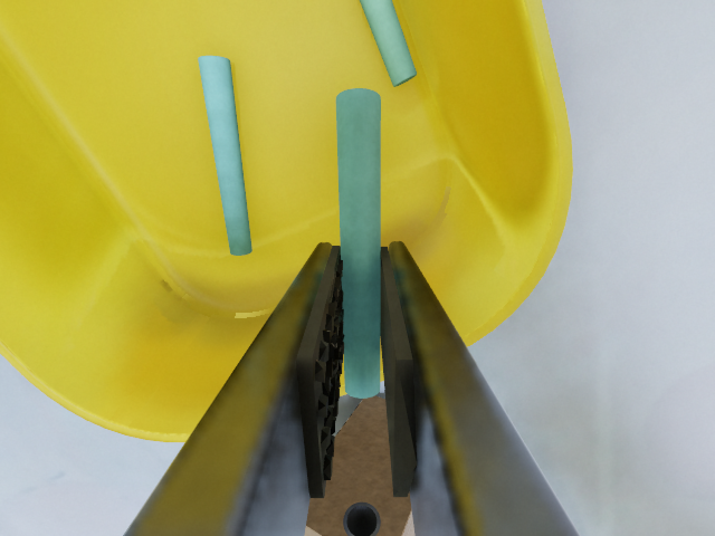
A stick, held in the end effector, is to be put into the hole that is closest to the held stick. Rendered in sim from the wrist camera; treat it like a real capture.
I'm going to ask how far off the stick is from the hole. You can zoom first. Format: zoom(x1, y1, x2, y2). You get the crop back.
zoom(200, 176, 560, 536)
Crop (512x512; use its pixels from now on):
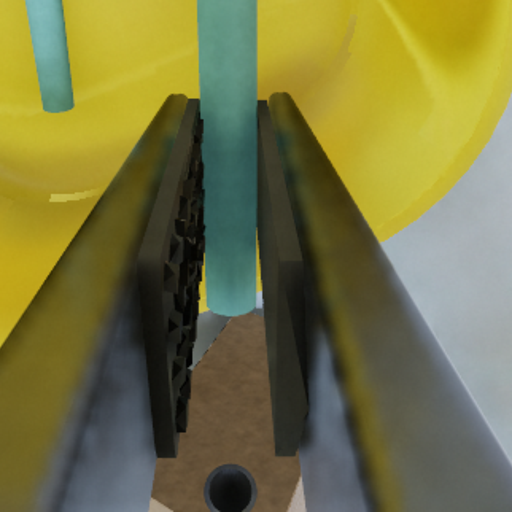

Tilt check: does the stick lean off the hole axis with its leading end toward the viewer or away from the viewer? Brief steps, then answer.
If it were straight, the stick would be seen about 49° from end-on
It's seen about 64° from end-on
Its rear end leans 64 - 49 = 15° away from the viewer, so its leading end points toward the viewer
Final answer: Toward

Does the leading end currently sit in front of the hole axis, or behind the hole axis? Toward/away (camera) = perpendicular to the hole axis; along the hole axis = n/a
In front

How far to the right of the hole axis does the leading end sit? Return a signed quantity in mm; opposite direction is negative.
0.5
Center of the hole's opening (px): [230, 490]
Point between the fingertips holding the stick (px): [229, 158]
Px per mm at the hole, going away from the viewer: 4.3
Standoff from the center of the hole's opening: 65.1 mm
